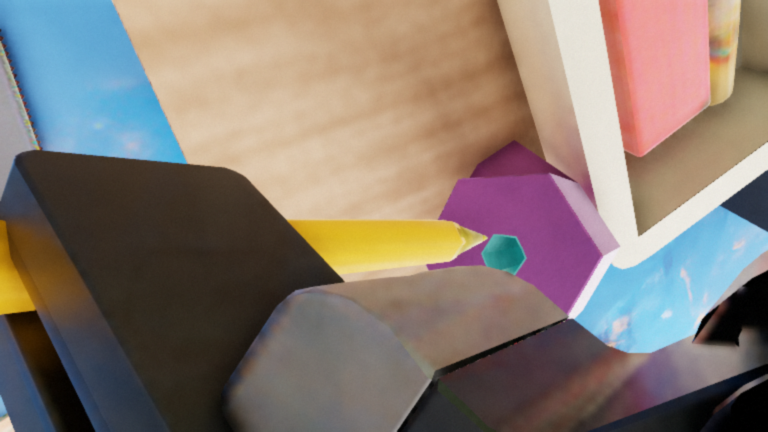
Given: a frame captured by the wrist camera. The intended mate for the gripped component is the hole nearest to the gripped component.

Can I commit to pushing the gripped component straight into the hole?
Not yet. Tilt the gripped component's back end 8.5° towards the camera, pivoting on its leading end. Move the gripped component 4.7 mm down in the image and 3.0 mm away from the camera. Then slide it straight in.
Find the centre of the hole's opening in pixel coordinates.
[503, 255]
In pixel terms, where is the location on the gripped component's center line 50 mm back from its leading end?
[324, 246]
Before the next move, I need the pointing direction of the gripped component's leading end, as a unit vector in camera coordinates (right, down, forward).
[0.60, 0.01, 0.80]
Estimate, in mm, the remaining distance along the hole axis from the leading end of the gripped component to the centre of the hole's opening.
19.9 mm
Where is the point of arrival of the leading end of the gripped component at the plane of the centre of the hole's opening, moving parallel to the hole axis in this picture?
[511, 235]
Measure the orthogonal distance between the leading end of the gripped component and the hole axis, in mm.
5.6 mm
